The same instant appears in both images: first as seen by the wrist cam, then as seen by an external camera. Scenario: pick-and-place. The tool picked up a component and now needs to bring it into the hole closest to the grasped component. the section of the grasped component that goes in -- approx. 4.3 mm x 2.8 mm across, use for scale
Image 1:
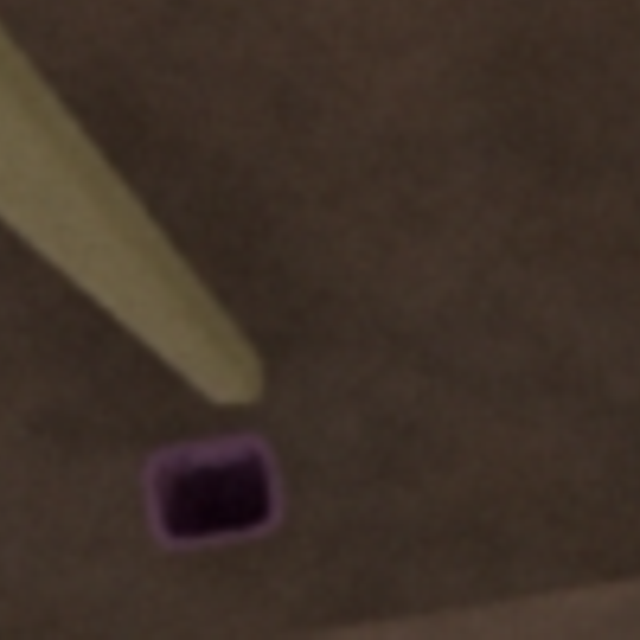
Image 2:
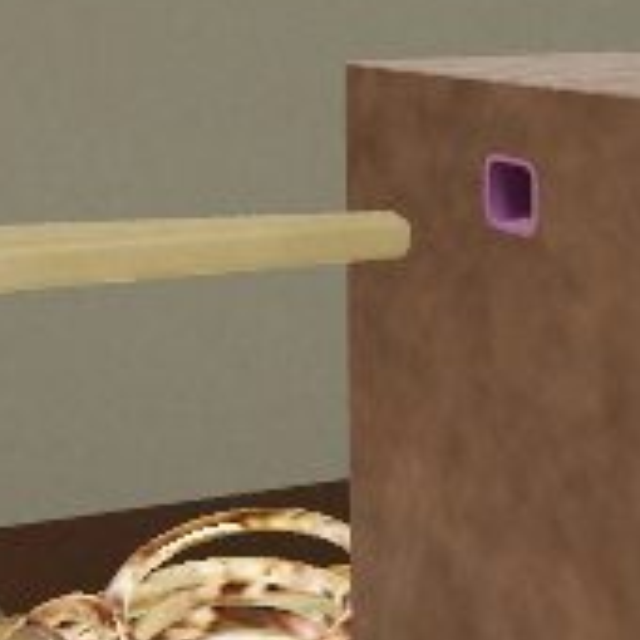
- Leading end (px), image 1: x=236, y=377
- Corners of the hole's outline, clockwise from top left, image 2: x=488, y=158, x=532, y=167, x=532, y=232, x=488, y=220
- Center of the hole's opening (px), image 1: x=212, y=490
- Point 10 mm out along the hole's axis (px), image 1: x=138, y=416

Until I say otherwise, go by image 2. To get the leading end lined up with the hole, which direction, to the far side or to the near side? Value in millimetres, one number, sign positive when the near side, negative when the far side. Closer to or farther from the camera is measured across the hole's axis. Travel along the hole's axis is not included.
4

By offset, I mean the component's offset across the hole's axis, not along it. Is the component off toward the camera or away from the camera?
away from the camera
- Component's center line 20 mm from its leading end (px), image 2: x=97, y=252
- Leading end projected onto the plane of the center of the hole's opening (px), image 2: x=480, y=227
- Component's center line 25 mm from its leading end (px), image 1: x=45, y=181
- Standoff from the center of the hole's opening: 6 mm
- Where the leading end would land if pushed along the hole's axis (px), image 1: x=277, y=421
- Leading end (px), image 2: x=401, y=233
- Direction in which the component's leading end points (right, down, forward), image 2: [0.92, -0.03, 0.39]
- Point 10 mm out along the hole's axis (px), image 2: x=366, y=205

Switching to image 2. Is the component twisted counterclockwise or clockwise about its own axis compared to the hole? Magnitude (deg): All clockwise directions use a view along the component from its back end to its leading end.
Clockwise, 7 deg

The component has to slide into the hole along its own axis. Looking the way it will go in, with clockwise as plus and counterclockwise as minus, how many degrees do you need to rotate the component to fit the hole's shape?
-7°
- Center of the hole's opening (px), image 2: x=509, y=194
